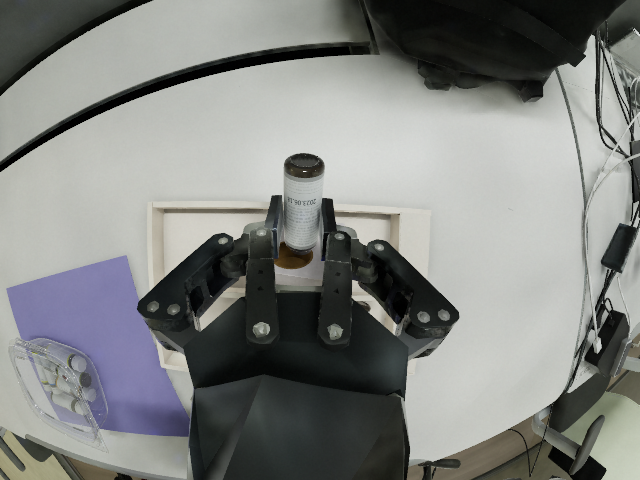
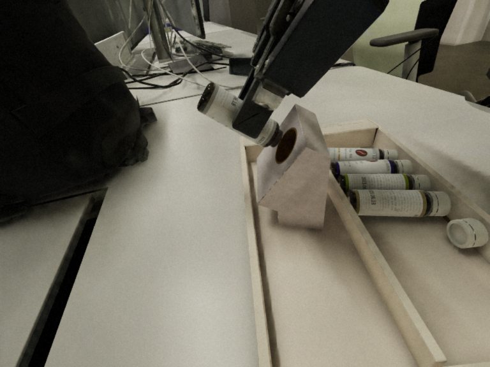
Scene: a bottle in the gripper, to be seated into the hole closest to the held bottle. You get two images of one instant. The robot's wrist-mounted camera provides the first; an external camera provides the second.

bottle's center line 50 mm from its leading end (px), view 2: (225,108)
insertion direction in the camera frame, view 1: [-0.07, 0.79, 0.61]
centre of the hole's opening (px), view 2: (285,145)
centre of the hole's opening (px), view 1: (291,254)
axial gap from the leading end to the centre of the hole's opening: 7.0 mm
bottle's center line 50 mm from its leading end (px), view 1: (303,188)

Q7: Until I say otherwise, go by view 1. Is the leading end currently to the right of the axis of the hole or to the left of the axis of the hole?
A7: right

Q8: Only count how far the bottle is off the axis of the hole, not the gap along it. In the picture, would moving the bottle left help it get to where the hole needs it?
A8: Yes
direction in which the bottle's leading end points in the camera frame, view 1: [-0.07, 0.72, 0.69]
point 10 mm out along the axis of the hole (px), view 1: (291,243)
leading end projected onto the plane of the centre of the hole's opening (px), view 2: (283,142)
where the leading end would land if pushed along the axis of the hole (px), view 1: (300,254)
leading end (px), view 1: (300,246)
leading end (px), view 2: (276,138)

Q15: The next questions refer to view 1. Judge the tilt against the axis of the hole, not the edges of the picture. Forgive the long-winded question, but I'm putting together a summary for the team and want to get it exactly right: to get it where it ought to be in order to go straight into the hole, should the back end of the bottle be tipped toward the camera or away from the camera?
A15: Away

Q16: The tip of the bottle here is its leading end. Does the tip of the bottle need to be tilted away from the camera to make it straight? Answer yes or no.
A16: no

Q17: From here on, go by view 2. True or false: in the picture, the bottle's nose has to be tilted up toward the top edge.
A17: True

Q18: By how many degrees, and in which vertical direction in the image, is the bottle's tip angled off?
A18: 6° down
